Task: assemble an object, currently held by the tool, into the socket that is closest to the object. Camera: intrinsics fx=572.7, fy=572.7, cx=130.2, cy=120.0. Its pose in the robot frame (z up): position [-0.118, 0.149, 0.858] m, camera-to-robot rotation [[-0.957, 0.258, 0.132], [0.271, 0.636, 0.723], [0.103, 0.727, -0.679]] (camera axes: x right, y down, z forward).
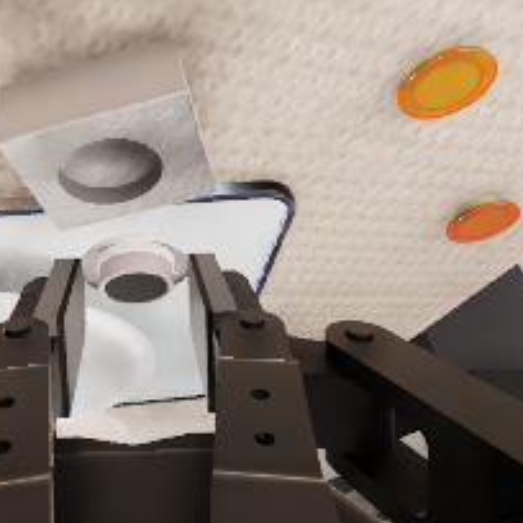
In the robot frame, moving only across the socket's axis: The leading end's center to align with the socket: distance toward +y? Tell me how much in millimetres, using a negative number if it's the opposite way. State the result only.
-6.4

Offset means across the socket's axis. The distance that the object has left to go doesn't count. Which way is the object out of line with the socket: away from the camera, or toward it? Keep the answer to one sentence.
It is out of line away from the camera.

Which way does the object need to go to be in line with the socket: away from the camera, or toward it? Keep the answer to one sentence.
It needs to go toward the camera.

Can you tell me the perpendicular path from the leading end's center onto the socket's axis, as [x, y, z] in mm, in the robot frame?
[2.8, -6.4, 0.0]

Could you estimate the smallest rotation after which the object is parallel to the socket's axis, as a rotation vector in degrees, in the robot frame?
[-1, -4, 0]

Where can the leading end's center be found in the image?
(134,251)

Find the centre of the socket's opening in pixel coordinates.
(110,173)

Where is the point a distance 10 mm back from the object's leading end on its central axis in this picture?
(136,285)

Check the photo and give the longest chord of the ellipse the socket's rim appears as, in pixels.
106 px

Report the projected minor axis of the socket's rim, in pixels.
65 px

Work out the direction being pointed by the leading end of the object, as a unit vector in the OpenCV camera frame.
[-0.04, -0.73, 0.68]

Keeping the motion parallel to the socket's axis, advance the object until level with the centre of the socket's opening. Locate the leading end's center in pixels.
(126,183)

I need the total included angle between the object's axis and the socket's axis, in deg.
4 degrees
